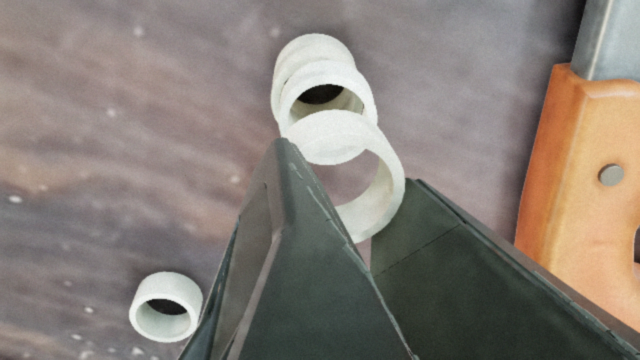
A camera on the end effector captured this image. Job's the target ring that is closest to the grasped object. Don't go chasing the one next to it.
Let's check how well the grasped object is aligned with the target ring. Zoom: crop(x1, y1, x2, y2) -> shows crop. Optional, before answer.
crop(230, 20, 480, 270)
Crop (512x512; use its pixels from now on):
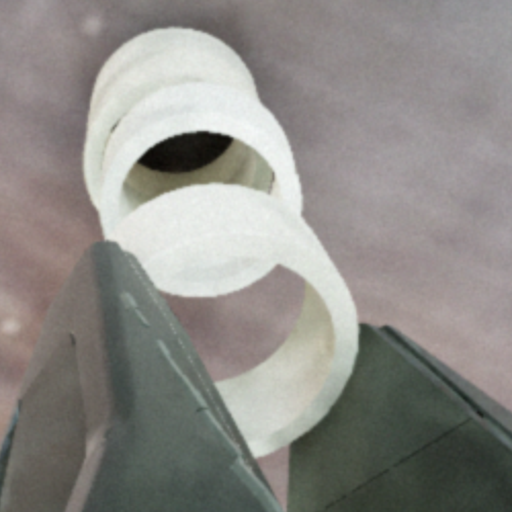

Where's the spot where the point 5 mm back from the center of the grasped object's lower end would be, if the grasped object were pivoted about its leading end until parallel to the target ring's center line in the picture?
(209, 328)

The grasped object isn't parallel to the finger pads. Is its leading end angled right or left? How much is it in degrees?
0 degrees

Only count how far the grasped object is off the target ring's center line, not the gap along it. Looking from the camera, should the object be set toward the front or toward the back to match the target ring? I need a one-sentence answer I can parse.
It should be set toward the back.

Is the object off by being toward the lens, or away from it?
Toward the lens, 2 mm.

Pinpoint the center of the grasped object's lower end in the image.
(206, 298)

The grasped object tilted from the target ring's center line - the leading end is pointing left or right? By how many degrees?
left, 8 degrees

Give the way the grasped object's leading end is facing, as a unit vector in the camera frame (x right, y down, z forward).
[-0.15, -0.48, 0.86]

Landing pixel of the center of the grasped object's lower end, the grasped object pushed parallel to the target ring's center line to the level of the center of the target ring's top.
(198, 191)

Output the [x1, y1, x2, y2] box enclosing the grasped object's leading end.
[83, 182, 327, 402]

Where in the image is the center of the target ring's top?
(200, 209)

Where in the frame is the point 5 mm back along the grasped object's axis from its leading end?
(217, 326)

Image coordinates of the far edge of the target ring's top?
(208, 298)
